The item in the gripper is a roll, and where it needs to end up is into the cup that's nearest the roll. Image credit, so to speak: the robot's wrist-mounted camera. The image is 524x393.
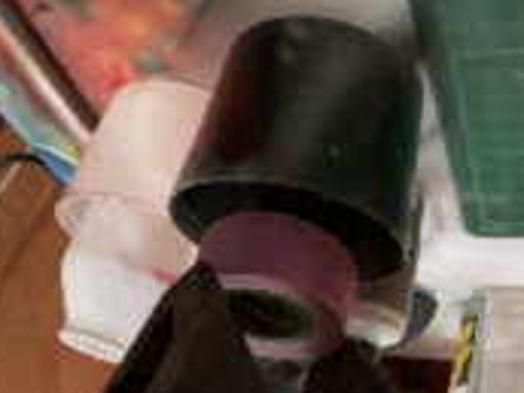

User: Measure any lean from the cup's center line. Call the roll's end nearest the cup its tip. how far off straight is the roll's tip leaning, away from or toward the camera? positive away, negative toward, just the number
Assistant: +12°
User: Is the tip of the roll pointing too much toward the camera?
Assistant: No
